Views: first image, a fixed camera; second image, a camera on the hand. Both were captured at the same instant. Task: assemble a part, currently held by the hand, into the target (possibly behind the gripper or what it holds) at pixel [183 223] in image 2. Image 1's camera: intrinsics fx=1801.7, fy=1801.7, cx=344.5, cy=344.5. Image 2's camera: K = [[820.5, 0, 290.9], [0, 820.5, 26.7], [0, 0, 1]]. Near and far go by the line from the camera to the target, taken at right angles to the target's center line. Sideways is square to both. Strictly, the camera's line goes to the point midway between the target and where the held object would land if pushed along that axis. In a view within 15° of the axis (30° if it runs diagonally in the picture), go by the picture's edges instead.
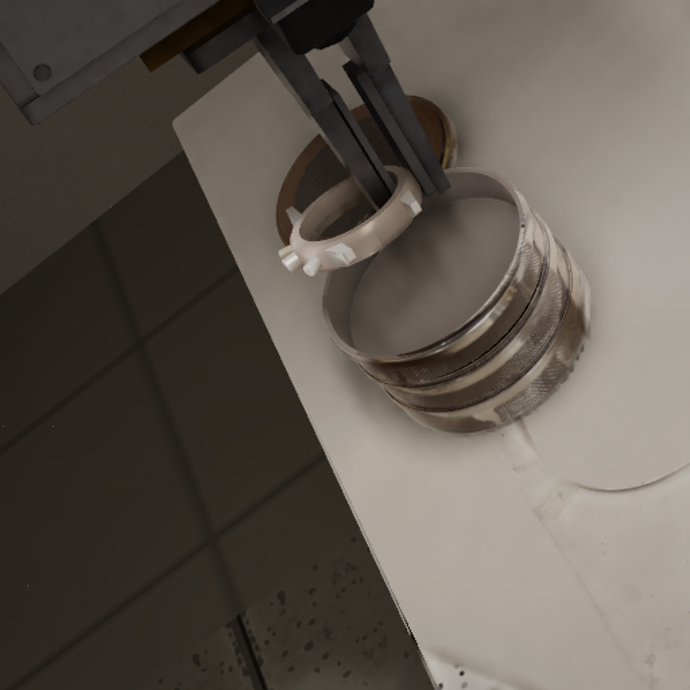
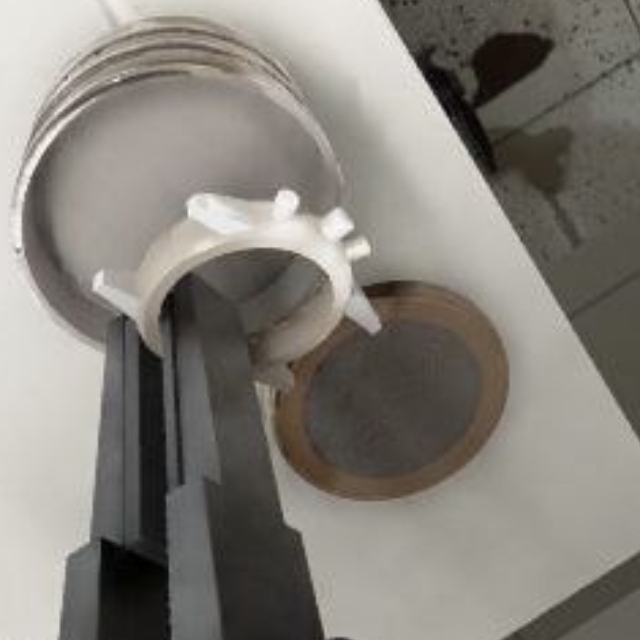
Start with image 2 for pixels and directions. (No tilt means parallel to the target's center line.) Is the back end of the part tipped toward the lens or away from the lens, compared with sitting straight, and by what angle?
Away from the lens, 17°
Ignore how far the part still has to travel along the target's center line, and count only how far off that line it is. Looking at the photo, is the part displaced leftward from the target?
No
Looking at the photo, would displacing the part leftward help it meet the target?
Yes
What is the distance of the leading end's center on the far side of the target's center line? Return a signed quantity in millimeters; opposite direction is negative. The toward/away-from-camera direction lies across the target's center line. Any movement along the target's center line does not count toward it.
3.8
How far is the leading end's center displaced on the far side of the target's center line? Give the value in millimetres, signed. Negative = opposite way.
3.8
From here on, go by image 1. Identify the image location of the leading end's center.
(363, 230)
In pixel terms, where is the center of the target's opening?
(421, 261)
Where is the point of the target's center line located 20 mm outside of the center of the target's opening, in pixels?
(384, 220)
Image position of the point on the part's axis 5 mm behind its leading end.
(354, 216)
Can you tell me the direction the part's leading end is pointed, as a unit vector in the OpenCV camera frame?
[0.50, 0.75, 0.43]
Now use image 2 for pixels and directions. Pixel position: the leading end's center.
(241, 272)
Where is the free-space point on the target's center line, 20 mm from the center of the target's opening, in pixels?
(187, 276)
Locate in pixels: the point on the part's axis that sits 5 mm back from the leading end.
(244, 293)
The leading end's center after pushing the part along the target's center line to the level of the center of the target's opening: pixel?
(233, 231)
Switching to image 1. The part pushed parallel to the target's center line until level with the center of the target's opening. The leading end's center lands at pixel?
(392, 261)
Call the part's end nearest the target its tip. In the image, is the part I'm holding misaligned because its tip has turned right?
No
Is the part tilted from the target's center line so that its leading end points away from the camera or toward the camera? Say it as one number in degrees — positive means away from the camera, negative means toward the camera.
-15
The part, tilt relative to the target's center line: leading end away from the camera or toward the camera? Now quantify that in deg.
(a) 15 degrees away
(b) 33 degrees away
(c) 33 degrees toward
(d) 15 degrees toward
d
